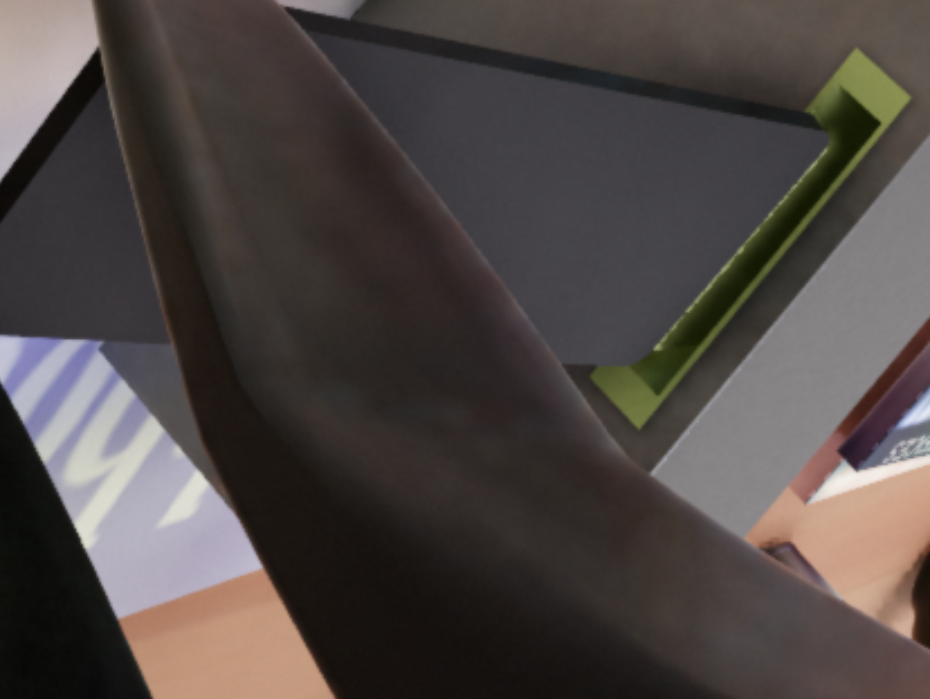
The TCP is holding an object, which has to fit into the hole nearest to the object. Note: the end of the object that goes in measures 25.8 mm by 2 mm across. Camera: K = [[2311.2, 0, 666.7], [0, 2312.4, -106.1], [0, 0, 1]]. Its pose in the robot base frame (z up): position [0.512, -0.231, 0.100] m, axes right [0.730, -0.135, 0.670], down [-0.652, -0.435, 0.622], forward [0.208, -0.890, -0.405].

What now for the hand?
Swing the object's back end 4° toward the bottom of the picture and 13° nearer to the camera, pivoting on its leading end. Twist it 4° anticlockwise, as seen from its back end. Then push it straight in.

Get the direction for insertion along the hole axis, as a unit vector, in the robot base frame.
[0.40, -0.92, 0.00]

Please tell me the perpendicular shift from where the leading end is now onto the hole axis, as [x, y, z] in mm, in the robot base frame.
[0.2, 0.1, 0.0]

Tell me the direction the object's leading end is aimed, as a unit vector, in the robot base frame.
[0.48, -0.85, 0.21]

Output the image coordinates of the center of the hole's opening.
[746, 240]

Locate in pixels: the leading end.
[731, 243]

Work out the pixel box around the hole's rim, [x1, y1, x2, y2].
[616, 81, 882, 396]

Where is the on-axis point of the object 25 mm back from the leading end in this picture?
[522, 218]

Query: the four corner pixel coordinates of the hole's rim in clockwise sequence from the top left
[836, 81], [882, 123], [657, 396], [616, 353]

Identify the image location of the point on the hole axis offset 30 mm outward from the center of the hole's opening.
[577, 238]

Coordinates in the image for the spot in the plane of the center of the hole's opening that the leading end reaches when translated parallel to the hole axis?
[745, 243]

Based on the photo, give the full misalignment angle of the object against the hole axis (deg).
14
